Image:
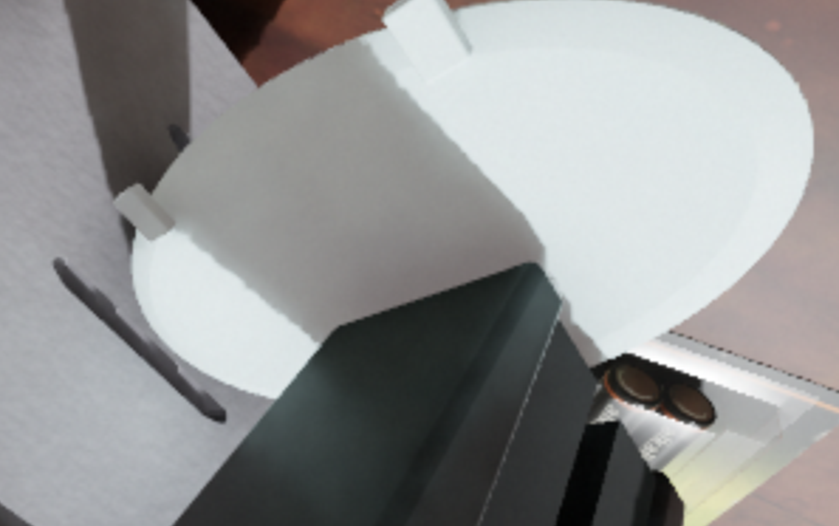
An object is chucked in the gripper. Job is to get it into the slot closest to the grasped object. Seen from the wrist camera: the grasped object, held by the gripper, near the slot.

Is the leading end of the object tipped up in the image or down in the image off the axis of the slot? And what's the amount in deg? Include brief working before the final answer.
Leading end at [168, 343]
50 mm back along its center line: [524, 208]
If it were straight, that would be at [519, 239]
The difference has a component of 27.7 px up in the image
At about 12.83 px/mm, that's 27.7 / 12.83 = 2.2 mm
Its tail end leans asin(2.2 / 50) = 3° that way, so its leading end points down in the image
=> Down, 3°

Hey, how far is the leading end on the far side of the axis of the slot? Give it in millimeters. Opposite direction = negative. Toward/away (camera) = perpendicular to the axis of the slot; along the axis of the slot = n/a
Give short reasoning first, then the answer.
Leading end at [168, 343], slot at [145, 347]
Gap along the axis ≈ 1.8 mm
Pushed straight in, it lands at [161, 346]
Its miss has a component of 15.6 px away from the camera
Scale that way ≈ 6.57 px/mm
Offset = 15.6 / 6.57 = 2.4 mm
=> +2.4

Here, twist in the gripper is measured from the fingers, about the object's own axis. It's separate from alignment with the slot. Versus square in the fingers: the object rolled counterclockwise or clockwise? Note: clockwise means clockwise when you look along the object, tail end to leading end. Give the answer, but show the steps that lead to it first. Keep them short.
Across its leading end, its midline runs from [138, 313] to [198, 372]
Square in the fingers, that would run from [140, 310] to [196, 375]
So it's rolled about 6° counterclockwise
=> Counterclockwise

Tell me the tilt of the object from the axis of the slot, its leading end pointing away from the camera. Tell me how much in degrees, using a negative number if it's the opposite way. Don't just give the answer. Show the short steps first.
If it were straight, the object would be seen about 34° from end-on
It's seen about 37° from end-on
Its tail end leans 37 - 34 = 3° away from the camera, so its leading end points towards the camera
=> -3

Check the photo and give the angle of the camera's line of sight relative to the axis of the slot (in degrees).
32°

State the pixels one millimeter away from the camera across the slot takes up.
6.7

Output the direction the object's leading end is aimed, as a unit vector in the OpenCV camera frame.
[-0.68, 0.18, 0.71]
